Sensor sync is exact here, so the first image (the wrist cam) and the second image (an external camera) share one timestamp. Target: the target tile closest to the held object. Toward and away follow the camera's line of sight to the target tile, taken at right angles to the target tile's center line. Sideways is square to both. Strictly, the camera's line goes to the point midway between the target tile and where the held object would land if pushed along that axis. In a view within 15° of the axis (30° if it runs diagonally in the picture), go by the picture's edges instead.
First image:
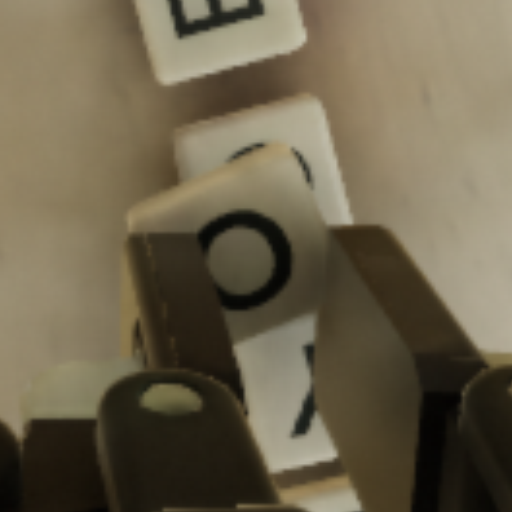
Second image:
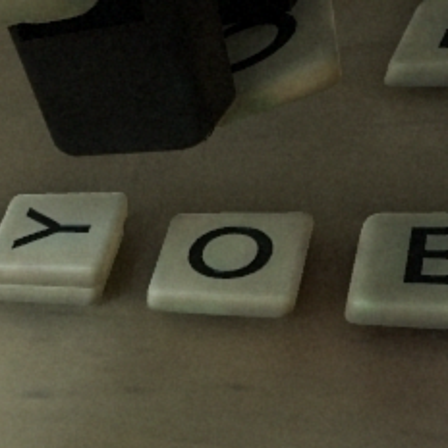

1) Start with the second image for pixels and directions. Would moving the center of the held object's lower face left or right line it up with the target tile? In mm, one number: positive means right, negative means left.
1.1
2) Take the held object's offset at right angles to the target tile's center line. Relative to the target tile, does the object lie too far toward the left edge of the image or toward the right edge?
It lies too far toward the left edge.
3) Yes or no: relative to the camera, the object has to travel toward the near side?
Yes
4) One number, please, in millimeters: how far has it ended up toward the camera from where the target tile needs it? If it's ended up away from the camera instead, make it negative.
-6.5 mm
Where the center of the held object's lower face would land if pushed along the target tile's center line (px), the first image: [216, 211]
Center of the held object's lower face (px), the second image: [245, 75]
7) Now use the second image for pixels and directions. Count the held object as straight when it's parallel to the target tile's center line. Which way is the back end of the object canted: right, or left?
It's canted left.
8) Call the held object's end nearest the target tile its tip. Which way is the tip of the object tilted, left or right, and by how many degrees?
Right, 16.0 degrees
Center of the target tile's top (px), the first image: [263, 186]
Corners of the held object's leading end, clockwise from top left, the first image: [121, 209], [284, 134], [346, 279], [188, 348]
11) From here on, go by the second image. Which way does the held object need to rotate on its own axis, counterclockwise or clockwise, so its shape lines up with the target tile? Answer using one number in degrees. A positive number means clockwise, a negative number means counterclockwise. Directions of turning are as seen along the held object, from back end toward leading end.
9.7
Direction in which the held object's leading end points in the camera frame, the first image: [-0.02, -0.38, 0.93]
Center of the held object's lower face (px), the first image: [235, 244]
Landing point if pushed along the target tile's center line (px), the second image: [225, 223]
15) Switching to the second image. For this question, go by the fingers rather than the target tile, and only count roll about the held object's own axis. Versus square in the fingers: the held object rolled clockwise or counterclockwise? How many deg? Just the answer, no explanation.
Counterclockwise, 25.0°
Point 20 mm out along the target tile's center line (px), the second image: [246, 138]
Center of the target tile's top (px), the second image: [229, 251]
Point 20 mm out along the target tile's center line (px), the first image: [283, 209]
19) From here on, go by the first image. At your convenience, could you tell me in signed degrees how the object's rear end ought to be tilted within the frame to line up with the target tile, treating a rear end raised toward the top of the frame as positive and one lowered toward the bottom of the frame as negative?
+14.2°
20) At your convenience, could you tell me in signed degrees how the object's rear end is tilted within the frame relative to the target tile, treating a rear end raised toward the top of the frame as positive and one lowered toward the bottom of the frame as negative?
-14.2°
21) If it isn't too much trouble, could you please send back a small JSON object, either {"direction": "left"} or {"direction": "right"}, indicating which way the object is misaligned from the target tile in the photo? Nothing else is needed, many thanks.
{"direction": "left"}
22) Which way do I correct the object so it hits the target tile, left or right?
right
